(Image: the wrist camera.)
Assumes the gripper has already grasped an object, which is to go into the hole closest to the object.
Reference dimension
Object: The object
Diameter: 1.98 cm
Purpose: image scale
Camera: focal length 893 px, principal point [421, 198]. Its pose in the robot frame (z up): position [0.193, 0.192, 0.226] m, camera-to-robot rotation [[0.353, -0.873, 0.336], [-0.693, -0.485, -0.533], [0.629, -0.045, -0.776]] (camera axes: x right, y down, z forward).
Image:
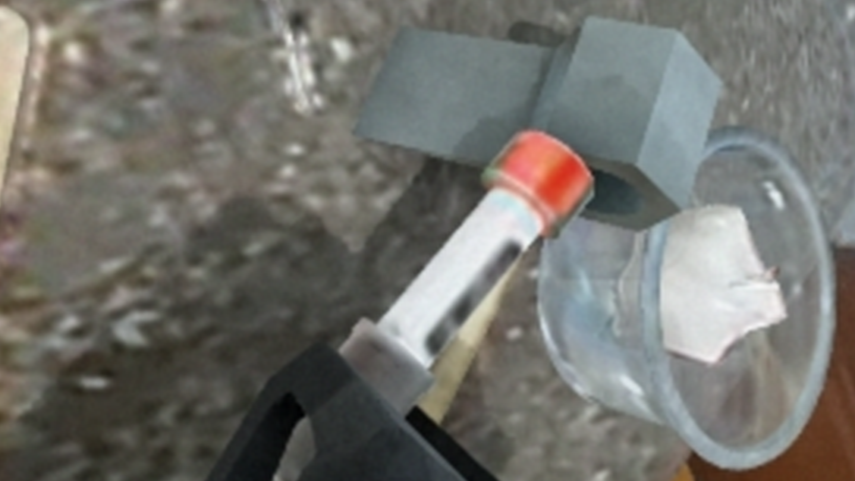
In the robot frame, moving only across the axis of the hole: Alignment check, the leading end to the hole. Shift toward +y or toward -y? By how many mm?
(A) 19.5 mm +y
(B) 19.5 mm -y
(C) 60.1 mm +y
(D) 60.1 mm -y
B
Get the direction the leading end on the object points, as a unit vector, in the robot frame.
[0.94, -0.21, 0.26]
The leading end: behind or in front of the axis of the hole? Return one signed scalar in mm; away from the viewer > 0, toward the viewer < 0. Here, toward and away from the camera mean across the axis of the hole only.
-18.6
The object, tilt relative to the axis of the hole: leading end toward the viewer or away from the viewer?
Toward
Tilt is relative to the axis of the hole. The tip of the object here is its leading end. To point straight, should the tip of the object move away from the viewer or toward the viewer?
away
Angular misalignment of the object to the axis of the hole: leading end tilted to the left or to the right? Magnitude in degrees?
Right, 19°
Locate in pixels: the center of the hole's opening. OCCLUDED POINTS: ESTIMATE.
[593, 190]
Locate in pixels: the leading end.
[558, 160]
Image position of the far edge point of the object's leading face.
[554, 177]
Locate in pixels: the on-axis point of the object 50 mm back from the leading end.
[400, 349]
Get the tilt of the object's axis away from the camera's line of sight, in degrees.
69°
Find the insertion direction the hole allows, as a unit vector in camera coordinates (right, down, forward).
[0.35, -0.87, 0.34]
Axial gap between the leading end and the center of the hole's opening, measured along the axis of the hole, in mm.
4.1 mm
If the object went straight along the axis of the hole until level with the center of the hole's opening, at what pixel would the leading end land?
[564, 142]
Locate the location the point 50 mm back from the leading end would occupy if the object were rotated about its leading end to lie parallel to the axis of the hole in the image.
[477, 391]
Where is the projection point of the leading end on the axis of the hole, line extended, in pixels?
[588, 207]
